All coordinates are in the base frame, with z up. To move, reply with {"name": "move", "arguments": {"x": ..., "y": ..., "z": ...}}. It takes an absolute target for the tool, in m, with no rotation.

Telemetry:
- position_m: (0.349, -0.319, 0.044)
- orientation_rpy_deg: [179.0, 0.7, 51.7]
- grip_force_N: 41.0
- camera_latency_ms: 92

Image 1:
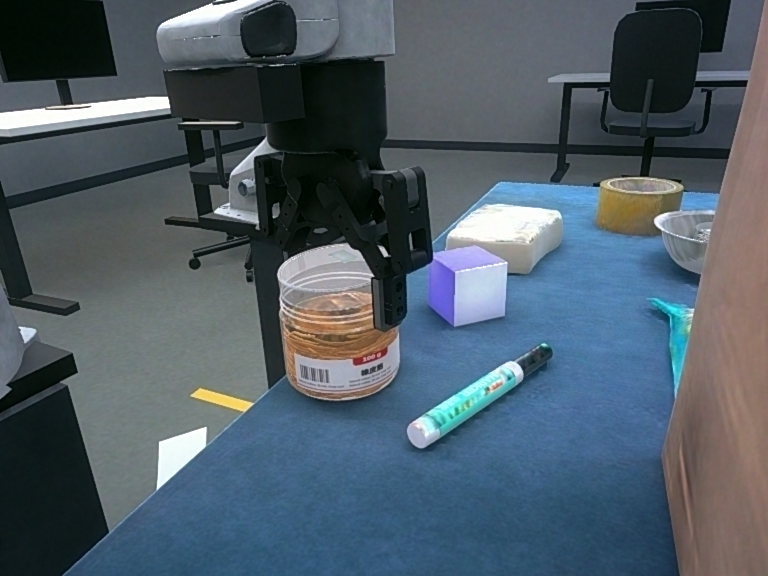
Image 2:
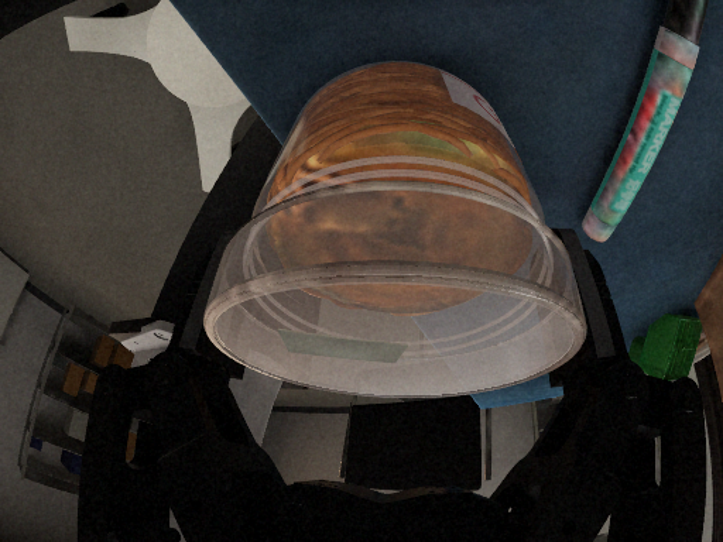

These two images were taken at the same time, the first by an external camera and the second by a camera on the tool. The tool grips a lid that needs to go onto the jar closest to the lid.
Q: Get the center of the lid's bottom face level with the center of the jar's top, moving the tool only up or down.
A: {"name": "move", "arguments": {"x": 0.349, "y": -0.319, "z": 0.039}}
